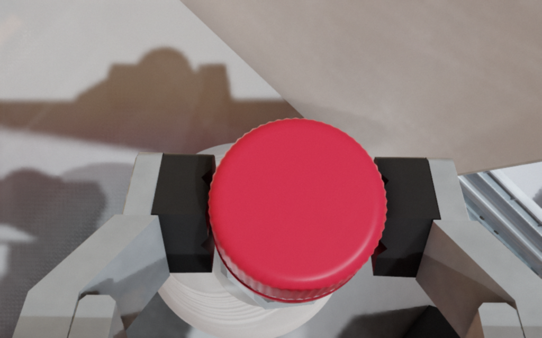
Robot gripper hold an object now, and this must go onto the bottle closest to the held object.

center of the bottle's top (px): (284, 247)
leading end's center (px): (291, 223)
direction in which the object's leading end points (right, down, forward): [-0.02, 0.27, 0.96]
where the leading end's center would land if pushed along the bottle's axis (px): (287, 223)
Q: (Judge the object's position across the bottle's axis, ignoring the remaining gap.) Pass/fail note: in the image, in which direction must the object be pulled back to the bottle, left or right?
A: Left
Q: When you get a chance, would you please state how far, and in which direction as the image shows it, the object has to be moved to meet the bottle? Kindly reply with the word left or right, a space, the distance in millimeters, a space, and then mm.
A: left 1 mm
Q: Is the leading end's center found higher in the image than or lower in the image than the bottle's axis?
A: higher
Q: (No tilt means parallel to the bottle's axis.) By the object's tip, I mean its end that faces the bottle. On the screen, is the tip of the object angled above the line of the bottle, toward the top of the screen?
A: No
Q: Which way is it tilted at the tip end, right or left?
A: right
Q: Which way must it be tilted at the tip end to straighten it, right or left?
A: left
